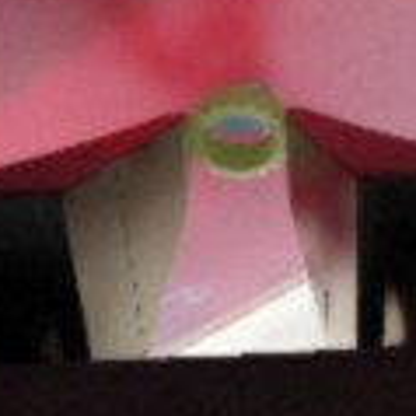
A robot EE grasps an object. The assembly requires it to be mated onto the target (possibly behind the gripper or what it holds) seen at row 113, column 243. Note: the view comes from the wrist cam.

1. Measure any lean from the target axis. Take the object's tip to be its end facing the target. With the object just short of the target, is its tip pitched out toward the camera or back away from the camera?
Back away from the camera
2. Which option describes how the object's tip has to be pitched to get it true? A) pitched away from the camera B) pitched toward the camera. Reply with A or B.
B
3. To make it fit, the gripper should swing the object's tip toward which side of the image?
Left
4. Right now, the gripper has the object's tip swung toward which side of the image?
Right
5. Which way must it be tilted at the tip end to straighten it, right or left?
left
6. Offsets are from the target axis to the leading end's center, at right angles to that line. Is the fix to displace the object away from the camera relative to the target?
Yes
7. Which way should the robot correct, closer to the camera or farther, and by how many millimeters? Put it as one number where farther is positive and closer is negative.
+2 mm
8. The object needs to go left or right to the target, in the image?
Right
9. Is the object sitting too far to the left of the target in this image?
Yes
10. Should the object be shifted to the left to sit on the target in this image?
No
